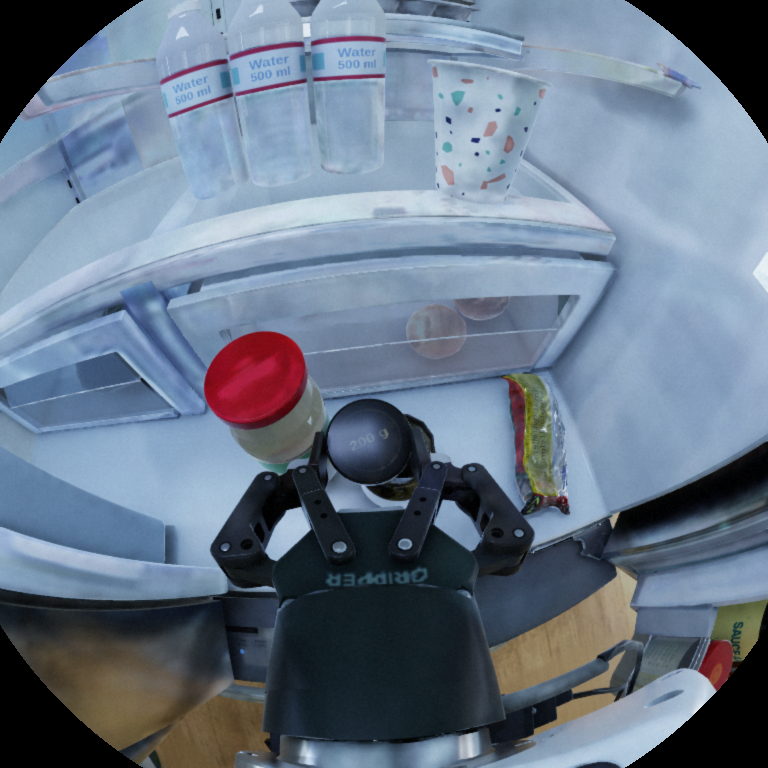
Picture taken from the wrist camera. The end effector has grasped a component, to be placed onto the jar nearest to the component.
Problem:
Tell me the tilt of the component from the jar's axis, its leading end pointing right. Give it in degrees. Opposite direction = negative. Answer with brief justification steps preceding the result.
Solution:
Leading end at (369, 443)
10 mm back along its center line: (369, 440)
If it were straight, that would be at (369, 437)
The difference has a component of 0.2 px right
At about 1.52 px/mm, that's 0.2 / 1.52 = 0.1 mm
Its tail end leans asin(0.1 / 10) = 1° that way, so its leading end points left
Answer: -1
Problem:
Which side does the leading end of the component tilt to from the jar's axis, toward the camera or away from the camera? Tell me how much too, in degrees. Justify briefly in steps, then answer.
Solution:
Leading end at (369, 443)
10 mm back along its center line: (369, 440)
If it were straight, that would be at (369, 437)
The difference has a component of 2.4 px toward the camera
At about 1.41 px/mm, that's 2.4 / 1.41 = 1.7 mm
Its tail end leans asin(1.7 / 10) = 10° that way, so its leading end points away from the camera
Answer: 10° away
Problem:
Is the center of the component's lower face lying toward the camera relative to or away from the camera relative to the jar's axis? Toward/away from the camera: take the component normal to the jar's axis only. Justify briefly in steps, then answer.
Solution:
Leading end at (369, 443), jar at (400, 444)
Gap along the axis ≈ 15.1 mm
Pushed straight on, it lands at (370, 450)
Its miss has a component of 7.3 px toward the camera
Scale that way ≈ 1.27 px/mm
Offset = 7.3 / 1.27 = 5.7 mm
Answer: Toward
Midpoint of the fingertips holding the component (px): (369, 437)
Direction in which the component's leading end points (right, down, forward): [-0.02, 0.37, 0.93]
